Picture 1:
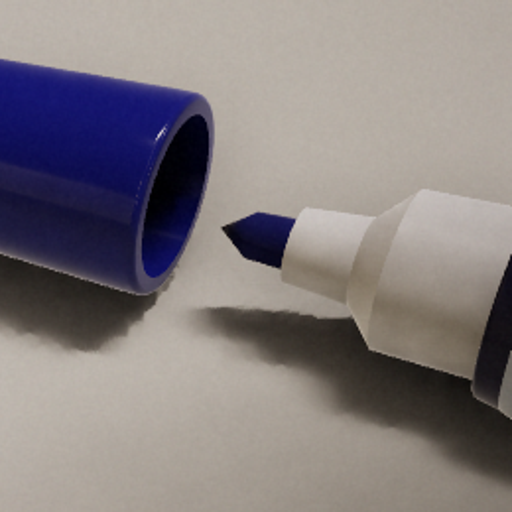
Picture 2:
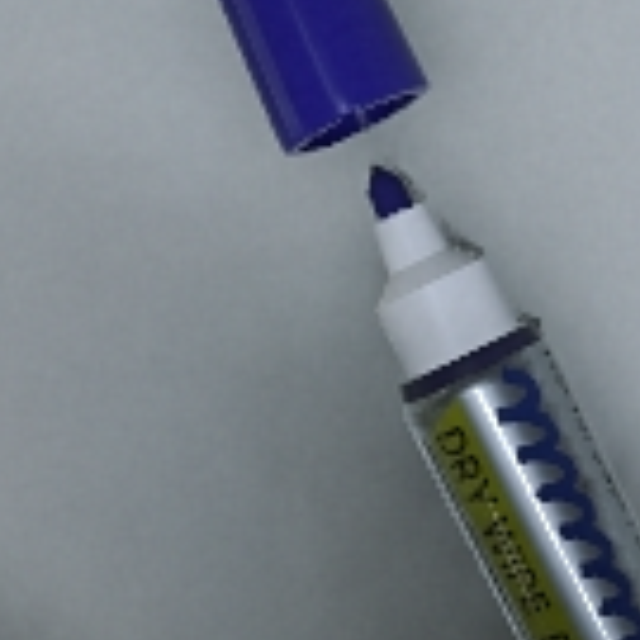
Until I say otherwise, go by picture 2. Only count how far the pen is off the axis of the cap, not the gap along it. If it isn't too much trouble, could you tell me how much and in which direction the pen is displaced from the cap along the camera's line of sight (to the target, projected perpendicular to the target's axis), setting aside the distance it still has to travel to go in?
1.6 mm away from the camera
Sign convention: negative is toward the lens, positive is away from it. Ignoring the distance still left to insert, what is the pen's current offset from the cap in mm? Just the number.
1.6
